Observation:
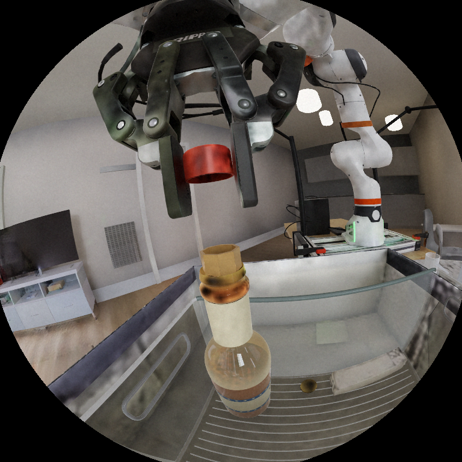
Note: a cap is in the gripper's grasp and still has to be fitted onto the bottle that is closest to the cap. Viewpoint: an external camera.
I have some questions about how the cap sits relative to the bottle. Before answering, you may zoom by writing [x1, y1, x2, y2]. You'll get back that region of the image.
[140, 130, 280, 270]
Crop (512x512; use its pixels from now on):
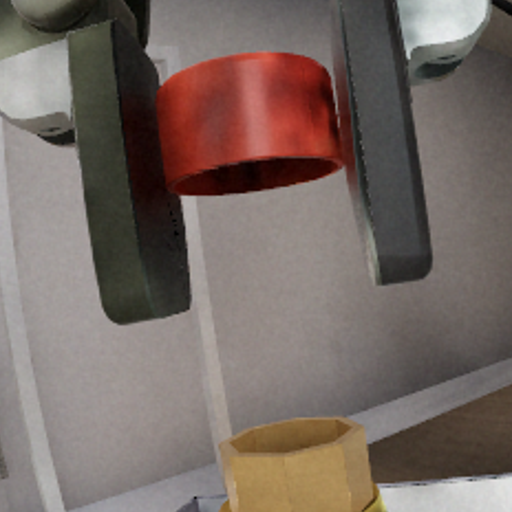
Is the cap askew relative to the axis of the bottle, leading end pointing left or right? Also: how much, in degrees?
0.1° left
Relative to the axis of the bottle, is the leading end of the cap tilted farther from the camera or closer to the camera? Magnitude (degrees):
0.3° closer
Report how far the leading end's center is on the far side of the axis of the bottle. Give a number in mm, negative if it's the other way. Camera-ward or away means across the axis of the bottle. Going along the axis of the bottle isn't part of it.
4
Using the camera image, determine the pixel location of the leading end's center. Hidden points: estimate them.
(255, 177)
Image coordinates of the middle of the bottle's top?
(289, 435)
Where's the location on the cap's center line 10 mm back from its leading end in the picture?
(246, 108)
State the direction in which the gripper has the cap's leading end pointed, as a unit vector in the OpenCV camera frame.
[0.13, 0.98, 0.15]
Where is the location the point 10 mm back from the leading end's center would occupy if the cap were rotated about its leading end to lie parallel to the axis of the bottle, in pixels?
(246, 108)
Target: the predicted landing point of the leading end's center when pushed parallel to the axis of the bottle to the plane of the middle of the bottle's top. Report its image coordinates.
(292, 428)
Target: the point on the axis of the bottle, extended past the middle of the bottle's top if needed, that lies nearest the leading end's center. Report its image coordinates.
(251, 173)
